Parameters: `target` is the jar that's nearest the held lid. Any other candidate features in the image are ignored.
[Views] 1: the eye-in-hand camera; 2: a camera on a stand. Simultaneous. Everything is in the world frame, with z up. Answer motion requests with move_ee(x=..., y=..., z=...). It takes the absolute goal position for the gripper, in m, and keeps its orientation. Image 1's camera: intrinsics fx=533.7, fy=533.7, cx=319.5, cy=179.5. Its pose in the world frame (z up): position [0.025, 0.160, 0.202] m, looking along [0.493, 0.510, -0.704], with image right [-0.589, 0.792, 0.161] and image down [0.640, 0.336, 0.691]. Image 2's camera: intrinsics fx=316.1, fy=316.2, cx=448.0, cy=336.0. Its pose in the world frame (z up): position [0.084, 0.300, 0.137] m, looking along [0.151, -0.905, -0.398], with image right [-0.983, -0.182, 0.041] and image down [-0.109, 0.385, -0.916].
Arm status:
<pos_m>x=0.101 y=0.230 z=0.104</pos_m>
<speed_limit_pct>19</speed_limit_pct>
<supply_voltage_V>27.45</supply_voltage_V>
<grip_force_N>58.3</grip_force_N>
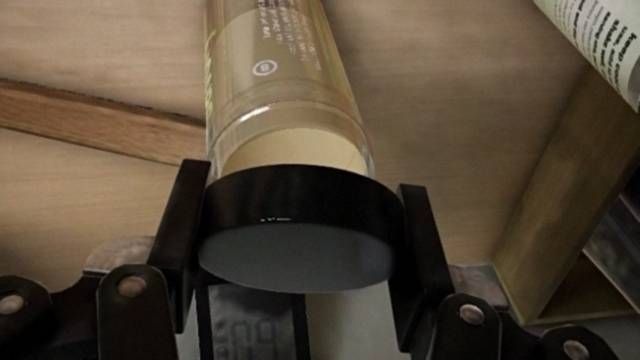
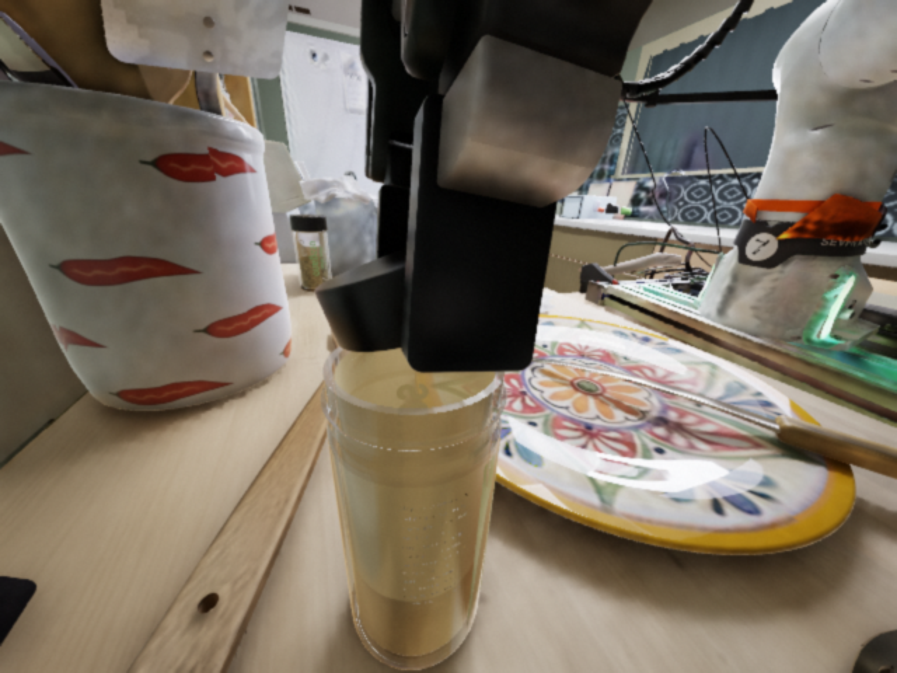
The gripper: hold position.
move_ee(x=0.101, y=0.230, z=0.104)
